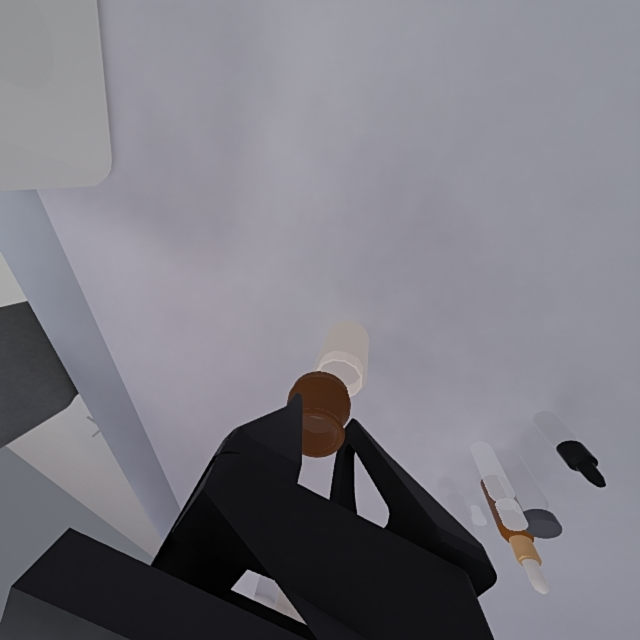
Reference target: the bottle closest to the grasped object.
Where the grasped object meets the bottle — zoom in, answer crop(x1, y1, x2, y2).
crop(240, 340, 380, 480)
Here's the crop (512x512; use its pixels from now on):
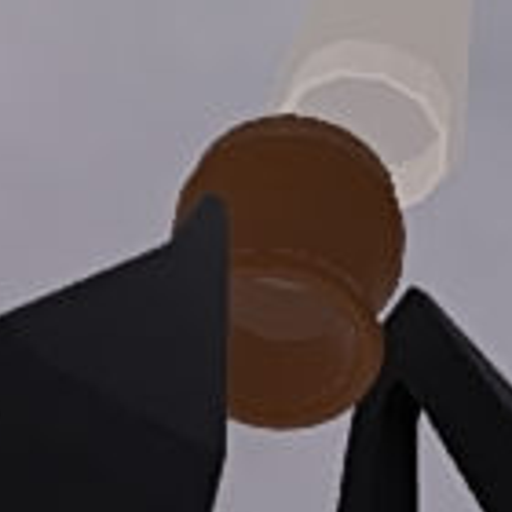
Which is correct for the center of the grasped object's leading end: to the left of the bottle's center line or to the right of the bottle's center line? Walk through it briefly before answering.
Leading end at (293, 205), bottle at (360, 144)
Gap along the axis ≈ 18.1 mm
Pushed straight on, it lands at (311, 145)
Its miss has a component of 46.5 px to the left
Scale that way ≈ 4.97 px/mm
Offset = 46.5 / 4.97 = 9.4 mm
So: left
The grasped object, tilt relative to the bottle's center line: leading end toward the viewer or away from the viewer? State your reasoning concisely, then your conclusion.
If it were straight, the grasped object would be seen about 43° from end-on
It's seen about 38° from end-on
Its back end leans 43 - 38 = 5° toward the viewer, so its leading end points away from the viewer
So: away
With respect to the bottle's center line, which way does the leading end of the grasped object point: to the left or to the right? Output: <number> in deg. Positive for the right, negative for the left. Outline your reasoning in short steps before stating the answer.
Leading end at (293, 205)
30 mm back along its center line: (273, 330)
If it were straight, that would be at (251, 337)
The difference has a component of 19.9 px to the right
At about 6.58 px/mm, that's 19.9 / 6.58 = 3.0 mm
Its back end leans asin(3.0 / 30) = 6° that way, so its leading end points to the left
So: -6
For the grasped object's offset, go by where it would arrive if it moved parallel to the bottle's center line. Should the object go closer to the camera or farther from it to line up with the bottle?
Closer
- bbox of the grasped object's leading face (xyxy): [190, 115, 397, 288]
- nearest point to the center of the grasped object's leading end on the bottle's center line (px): (346, 205)
